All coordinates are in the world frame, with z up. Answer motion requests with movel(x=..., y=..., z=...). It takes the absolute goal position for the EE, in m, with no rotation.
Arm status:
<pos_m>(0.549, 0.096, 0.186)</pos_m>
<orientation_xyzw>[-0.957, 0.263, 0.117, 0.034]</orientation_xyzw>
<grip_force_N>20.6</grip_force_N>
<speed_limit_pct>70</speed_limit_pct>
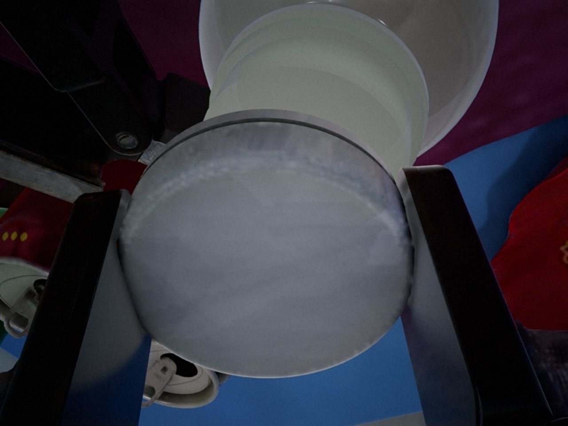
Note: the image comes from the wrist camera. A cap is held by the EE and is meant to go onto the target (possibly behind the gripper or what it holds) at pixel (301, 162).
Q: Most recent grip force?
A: 20.6 N

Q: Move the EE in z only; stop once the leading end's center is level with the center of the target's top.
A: movel(x=0.549, y=0.096, z=0.169)
